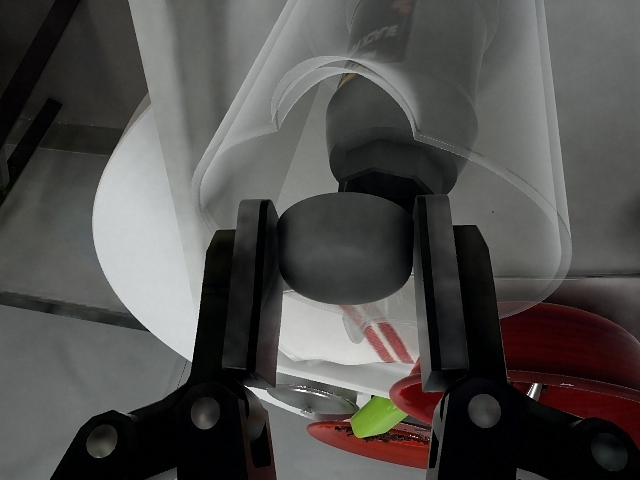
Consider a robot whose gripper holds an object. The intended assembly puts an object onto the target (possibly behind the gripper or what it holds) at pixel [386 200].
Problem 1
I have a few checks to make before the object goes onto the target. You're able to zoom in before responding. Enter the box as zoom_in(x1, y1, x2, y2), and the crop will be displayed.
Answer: zoom_in(220, 70, 520, 370)
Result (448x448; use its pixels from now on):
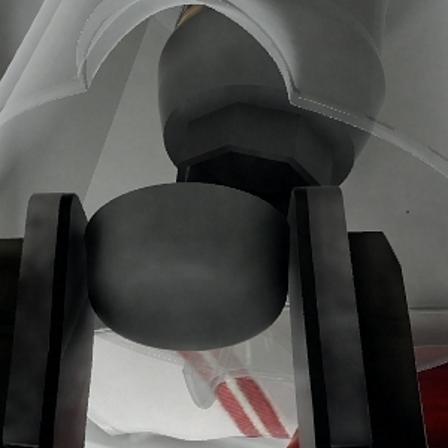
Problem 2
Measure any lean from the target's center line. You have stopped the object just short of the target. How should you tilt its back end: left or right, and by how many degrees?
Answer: Left, 10°
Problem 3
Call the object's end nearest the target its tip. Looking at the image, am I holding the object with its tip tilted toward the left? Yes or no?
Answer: Yes
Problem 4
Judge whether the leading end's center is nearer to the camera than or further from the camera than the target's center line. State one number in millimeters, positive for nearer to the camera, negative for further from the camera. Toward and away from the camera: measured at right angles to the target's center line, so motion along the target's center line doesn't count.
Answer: +1.0
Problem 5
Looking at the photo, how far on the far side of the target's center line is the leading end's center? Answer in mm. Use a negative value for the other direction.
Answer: -1.0
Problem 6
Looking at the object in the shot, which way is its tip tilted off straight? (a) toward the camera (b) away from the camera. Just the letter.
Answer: b
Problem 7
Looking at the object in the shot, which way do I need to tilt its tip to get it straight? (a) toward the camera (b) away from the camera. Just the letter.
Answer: a
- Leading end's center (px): (187, 244)
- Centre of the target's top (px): (248, 195)
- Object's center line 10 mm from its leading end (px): (186, 303)
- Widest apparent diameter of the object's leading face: 208 px
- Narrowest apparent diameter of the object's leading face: 111 px
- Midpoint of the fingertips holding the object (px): (187, 218)
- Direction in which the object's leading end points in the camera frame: [0.03, -0.85, 0.52]
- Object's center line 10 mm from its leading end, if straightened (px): (174, 303)
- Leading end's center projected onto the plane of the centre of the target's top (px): (201, 182)
